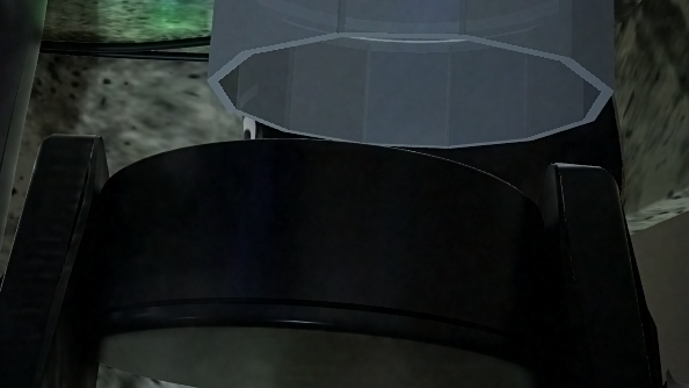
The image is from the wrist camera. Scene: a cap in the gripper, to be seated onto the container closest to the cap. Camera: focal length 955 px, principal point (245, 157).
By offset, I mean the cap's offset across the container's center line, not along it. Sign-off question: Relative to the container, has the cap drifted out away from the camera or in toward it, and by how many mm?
Out away from the camera, 2.5 mm
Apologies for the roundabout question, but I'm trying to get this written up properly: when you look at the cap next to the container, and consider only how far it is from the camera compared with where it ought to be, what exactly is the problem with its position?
It's too far from the camera
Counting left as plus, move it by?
-9.9 mm
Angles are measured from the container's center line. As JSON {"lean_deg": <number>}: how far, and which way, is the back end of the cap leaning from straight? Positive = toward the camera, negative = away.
{"lean_deg": 8}
